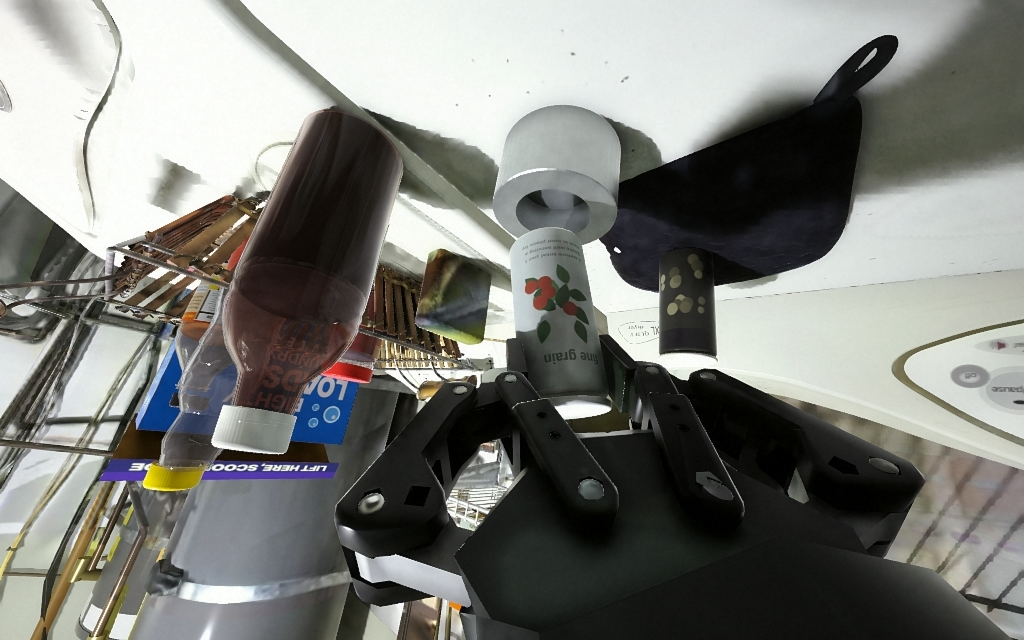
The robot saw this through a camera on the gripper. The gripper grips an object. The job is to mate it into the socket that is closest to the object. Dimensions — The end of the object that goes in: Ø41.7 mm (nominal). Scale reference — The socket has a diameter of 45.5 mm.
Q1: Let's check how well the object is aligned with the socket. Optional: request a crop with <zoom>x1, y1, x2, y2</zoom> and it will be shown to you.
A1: <zoom>400, 140, 740, 480</zoom>
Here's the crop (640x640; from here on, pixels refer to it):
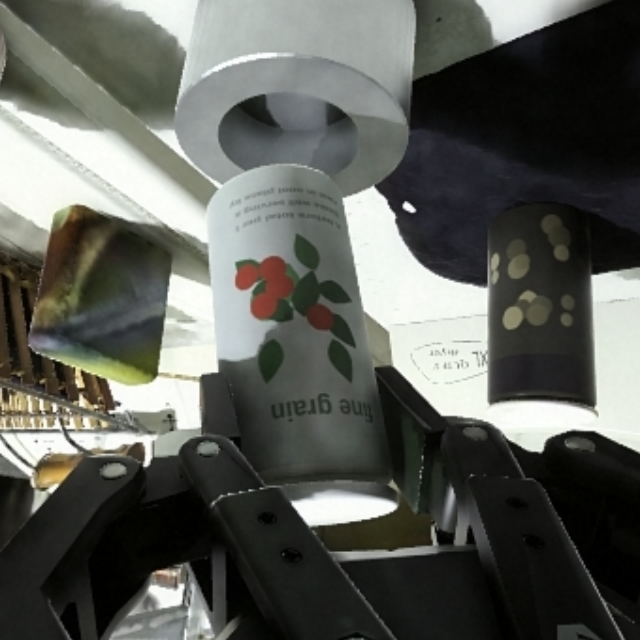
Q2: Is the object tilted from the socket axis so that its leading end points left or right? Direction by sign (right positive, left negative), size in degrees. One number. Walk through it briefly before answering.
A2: Leading end at [273, 205]
50 mm back along its center line: [289, 357]
If it were straight, that would be at [252, 361]
The difference has a component of 36.6 px right
At about 3.64 px/mm, that's 36.6 / 3.64 = 10.1 mm
Its rear end leans asin(10.1 / 50) = 12° that way, so its leading end points left
Answer: -12
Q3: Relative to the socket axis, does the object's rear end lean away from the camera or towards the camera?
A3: Towards
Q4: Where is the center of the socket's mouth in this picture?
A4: [287, 142]
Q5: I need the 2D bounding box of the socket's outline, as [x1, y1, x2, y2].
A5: [217, 92, 360, 182]
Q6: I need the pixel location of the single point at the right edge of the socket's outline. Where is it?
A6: [359, 150]
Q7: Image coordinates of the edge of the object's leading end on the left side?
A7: [206, 208]
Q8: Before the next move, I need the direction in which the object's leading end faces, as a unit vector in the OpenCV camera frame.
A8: [-0.05, -0.91, 0.41]
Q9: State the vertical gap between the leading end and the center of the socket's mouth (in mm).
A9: 25.1
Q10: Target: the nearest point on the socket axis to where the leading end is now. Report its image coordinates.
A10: [278, 210]
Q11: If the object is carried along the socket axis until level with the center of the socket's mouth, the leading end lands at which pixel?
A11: [282, 137]
